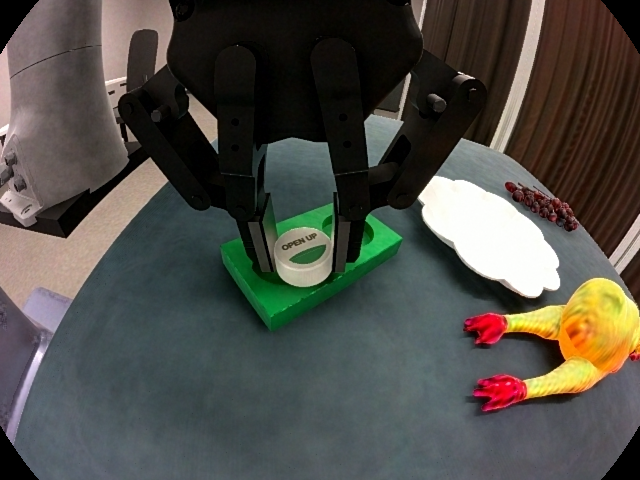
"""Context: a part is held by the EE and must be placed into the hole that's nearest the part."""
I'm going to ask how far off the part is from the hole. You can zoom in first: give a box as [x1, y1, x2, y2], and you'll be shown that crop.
[210, 160, 410, 360]
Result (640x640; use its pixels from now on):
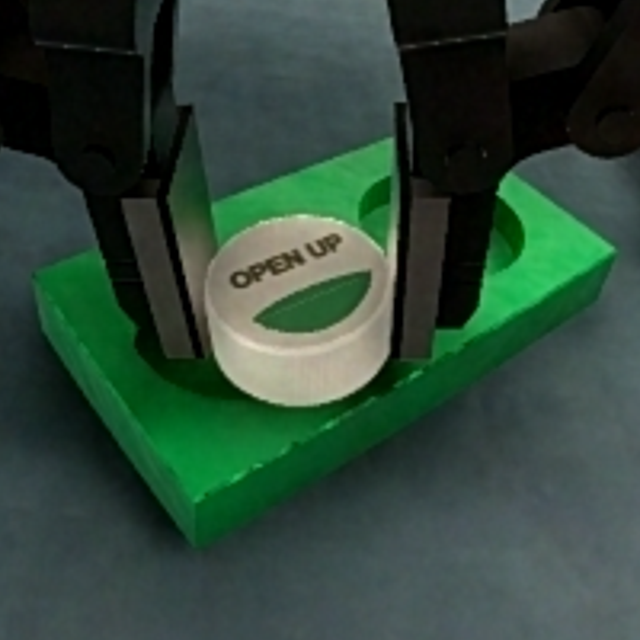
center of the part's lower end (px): (302, 331)
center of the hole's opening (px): (231, 318)
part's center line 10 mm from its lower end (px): (298, 293)
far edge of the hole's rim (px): (240, 251)
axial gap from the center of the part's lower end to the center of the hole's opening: 2.8 mm
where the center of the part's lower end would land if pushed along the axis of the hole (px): (301, 342)
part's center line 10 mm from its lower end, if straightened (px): (307, 290)

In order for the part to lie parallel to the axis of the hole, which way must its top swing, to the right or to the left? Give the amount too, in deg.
right, 8 deg

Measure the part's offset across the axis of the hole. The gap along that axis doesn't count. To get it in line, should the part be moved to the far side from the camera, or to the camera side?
To the far side from the camera, 4.5 mm.

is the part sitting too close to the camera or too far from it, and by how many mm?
too close to the camera, 4.5 mm

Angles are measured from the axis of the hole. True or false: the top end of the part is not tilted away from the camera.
True

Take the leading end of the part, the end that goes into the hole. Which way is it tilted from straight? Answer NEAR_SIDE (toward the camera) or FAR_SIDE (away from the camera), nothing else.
FAR_SIDE

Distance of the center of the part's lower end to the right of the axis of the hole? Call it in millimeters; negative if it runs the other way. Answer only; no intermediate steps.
12.6

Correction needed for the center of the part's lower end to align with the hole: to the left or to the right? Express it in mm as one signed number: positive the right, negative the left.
-12.6
